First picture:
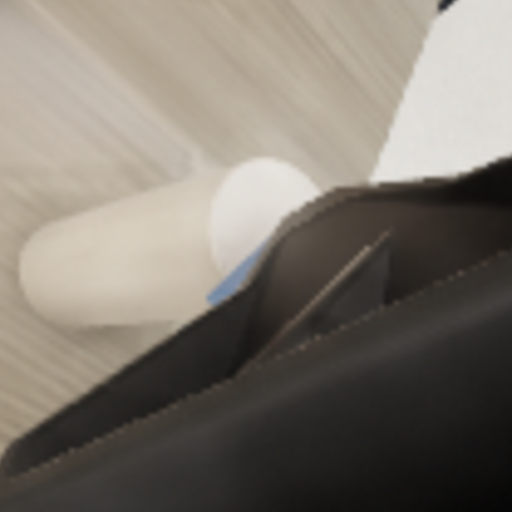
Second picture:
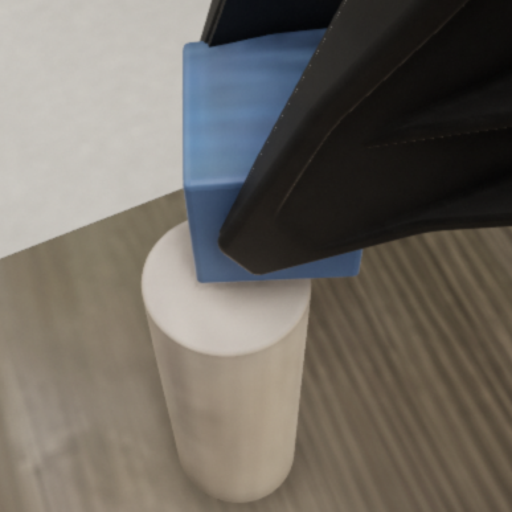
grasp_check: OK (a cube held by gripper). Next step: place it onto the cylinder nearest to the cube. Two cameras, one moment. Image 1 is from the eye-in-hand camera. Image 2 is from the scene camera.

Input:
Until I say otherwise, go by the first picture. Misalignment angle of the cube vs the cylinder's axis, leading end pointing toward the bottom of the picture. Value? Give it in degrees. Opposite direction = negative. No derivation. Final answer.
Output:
0.1

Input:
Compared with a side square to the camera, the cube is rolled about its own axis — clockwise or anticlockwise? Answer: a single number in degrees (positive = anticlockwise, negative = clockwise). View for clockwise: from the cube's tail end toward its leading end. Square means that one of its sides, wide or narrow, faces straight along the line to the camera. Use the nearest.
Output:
35.5

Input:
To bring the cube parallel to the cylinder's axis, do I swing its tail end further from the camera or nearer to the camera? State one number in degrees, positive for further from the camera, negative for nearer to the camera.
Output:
-0.9

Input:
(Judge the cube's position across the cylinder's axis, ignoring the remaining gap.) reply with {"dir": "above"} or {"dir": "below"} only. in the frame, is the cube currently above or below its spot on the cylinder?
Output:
{"dir": "below"}

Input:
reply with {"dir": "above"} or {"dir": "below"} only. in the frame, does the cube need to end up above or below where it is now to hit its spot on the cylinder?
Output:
{"dir": "above"}
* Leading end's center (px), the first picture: [294, 315]
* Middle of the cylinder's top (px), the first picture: [279, 235]
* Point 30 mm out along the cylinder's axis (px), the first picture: [397, 212]
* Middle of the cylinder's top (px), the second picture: [224, 279]
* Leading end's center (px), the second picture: [271, 210]
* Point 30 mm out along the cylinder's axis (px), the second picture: [217, 179]
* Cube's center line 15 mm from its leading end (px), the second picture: [271, 159]
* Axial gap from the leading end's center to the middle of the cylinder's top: 2.6 mm
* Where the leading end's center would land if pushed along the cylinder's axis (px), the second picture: [271, 218]
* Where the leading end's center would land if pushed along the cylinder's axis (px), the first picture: [285, 316]

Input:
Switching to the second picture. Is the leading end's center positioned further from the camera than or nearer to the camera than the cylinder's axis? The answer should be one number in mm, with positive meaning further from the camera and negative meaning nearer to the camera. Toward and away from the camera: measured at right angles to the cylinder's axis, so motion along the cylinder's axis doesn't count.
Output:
12.6

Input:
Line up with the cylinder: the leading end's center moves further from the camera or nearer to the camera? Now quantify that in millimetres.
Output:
12.6 mm nearer
